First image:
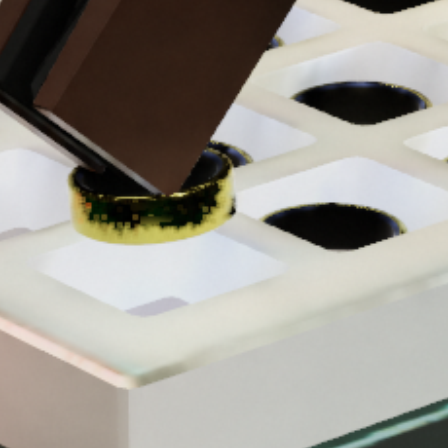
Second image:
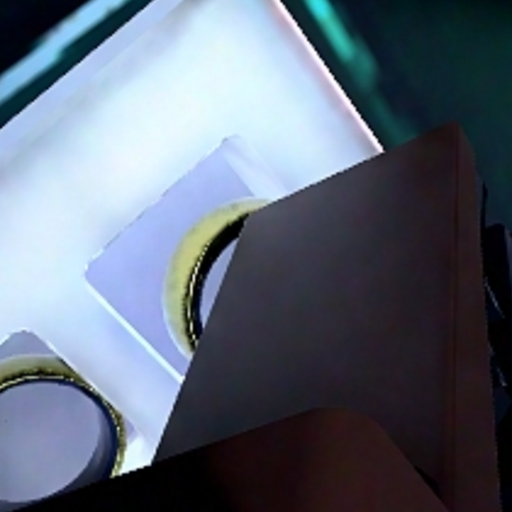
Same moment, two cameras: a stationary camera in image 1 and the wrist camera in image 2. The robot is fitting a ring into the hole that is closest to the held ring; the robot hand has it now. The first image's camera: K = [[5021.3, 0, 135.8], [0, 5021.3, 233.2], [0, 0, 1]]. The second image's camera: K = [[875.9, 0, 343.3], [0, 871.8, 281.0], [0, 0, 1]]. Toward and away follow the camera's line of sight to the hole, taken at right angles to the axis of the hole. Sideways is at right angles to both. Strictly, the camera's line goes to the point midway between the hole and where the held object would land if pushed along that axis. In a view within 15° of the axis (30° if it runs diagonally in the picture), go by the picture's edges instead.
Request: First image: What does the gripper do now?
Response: Swing the ring's rear end 4° right and 2° closer to the camera, pivoting on its leading end. Then guide it straight in.
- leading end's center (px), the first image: (154, 218)
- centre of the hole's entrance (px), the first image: (157, 265)
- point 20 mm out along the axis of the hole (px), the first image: (155, 132)
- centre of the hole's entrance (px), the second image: (225, 275)
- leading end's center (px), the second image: (248, 287)
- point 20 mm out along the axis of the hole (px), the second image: (289, 309)
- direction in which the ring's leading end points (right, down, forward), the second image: [-0.55, -0.23, 0.81]
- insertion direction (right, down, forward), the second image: [-0.48, -0.20, 0.85]
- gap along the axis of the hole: 7 mm
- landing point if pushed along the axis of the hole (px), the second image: (227, 276)
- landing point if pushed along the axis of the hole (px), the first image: (154, 264)
